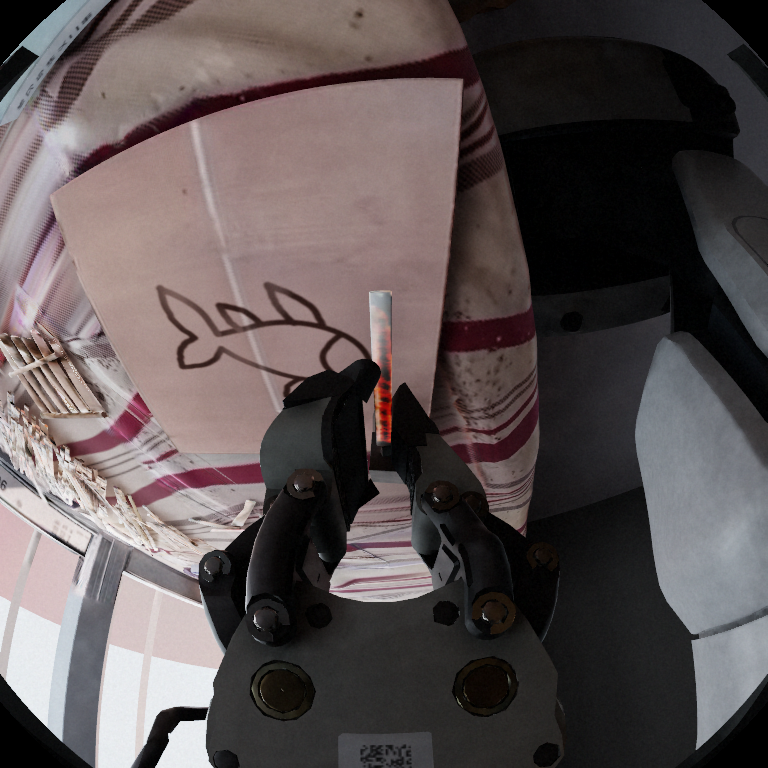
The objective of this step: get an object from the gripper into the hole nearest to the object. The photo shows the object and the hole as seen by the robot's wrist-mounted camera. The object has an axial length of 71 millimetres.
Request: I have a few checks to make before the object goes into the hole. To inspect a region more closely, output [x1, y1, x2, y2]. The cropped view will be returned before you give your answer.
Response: [330, 370, 430, 470]
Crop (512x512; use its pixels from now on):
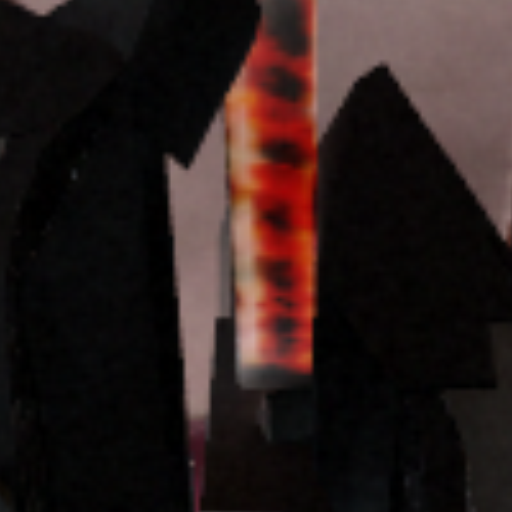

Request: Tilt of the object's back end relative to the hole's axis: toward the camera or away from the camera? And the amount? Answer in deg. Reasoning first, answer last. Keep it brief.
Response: Leading end at (277, 384)
30 mm back along its center line: (270, 127)
If it were straight, that would be at (265, 251)
The difference has a component of 133.9 px away from the camera
At about 13.24 px/mm, that's 133.9 / 13.24 = 10.1 mm
Its back end leans asin(10.1 / 30) = 20° that way, so its leading end points toward the camera
So: away, 20 degrees

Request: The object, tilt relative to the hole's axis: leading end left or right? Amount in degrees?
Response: left, 1 degree

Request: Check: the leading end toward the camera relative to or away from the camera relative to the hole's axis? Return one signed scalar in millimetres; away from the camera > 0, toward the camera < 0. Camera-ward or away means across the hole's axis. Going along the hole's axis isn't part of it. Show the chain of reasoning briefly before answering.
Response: Leading end at (277, 384), hole at (321, 414)
Gap along the axis ≈ 1.5 mm
Pushed straight in, it lands at (278, 389)
Its miss has a component of 27.6 px away from the camera
Scale that way ≈ 11.37 px/mm
Offset = 27.6 / 11.37 = 2.4 mm
So: 2.4

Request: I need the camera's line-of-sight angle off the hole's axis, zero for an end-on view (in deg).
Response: 16 degrees

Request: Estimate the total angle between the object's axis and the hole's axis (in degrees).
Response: 20 degrees
